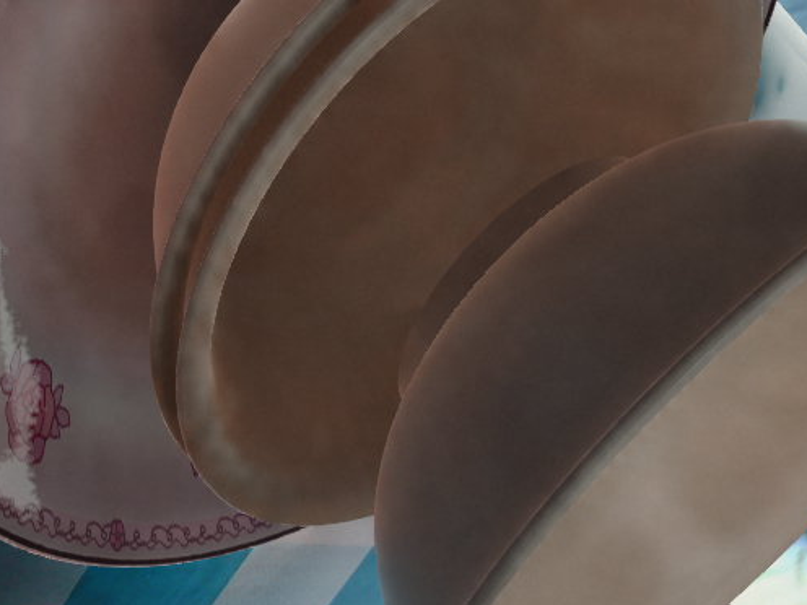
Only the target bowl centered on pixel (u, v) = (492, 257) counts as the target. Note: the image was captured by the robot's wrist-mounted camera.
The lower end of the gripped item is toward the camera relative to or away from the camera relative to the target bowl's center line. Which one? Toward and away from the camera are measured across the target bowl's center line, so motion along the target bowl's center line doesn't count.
Toward

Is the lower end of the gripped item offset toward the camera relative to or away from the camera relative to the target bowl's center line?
Toward

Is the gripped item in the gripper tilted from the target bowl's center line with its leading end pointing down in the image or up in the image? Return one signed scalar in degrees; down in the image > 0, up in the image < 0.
-1.9

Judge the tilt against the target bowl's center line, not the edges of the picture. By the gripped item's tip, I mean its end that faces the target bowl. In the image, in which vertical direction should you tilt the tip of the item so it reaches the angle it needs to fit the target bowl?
Down

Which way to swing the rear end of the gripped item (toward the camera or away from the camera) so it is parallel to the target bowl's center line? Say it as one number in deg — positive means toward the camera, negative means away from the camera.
+4.2

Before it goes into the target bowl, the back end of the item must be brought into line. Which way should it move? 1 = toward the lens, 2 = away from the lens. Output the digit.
1
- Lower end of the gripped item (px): (527, 294)
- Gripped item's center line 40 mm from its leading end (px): (723, 482)
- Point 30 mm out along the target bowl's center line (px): (623, 375)
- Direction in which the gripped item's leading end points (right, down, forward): [-0.63, -0.68, 0.37]
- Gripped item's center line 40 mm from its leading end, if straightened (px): (726, 471)
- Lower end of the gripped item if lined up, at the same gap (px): (554, 313)
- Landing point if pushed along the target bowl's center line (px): (463, 236)
